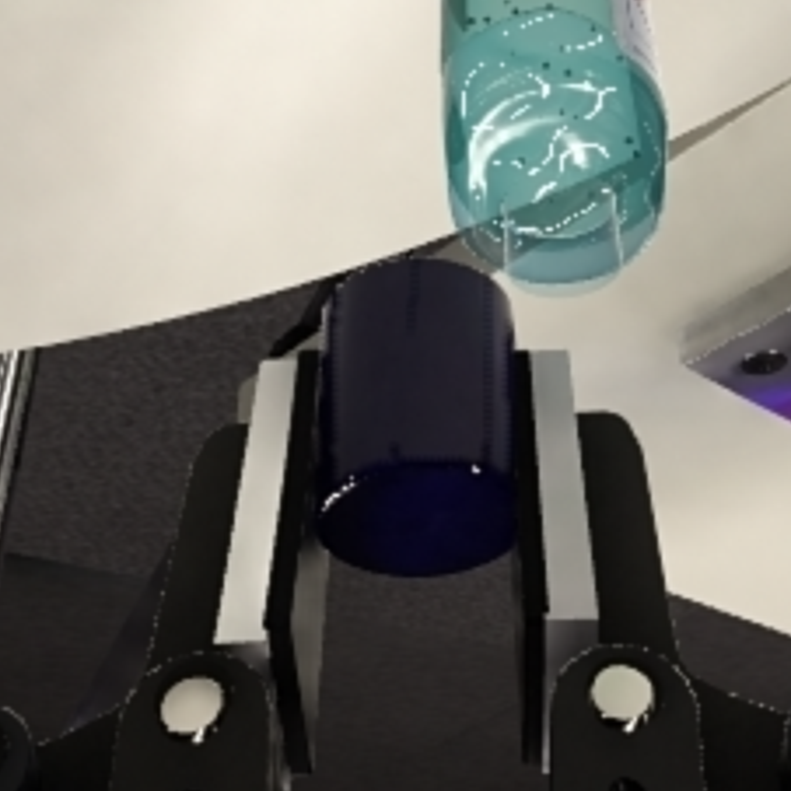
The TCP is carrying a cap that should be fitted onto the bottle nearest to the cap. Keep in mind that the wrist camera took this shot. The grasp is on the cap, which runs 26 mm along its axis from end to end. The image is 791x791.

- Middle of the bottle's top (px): (555, 204)
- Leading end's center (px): (417, 318)
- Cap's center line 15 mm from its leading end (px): (420, 428)
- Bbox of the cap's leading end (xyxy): [321, 255, 512, 374]
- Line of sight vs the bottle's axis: 54°
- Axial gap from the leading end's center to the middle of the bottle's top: 22.0 mm
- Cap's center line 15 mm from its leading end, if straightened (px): (418, 436)
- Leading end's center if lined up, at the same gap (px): (569, 350)
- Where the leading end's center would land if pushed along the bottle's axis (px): (416, 168)
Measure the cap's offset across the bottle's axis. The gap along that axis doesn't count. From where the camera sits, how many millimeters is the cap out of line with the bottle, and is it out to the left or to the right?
18.0 mm, to the left
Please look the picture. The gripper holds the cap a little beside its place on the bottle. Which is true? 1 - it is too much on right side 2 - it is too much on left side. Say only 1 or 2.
2
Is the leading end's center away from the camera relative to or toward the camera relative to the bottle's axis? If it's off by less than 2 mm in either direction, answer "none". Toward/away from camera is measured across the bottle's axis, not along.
Toward
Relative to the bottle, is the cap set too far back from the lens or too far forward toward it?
Too far forward toward the lens, 9.3 mm.
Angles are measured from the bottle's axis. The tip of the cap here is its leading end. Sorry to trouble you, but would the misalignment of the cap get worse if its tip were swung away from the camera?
Yes
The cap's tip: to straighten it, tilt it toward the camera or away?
Toward, by 6°.
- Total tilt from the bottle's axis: 7°
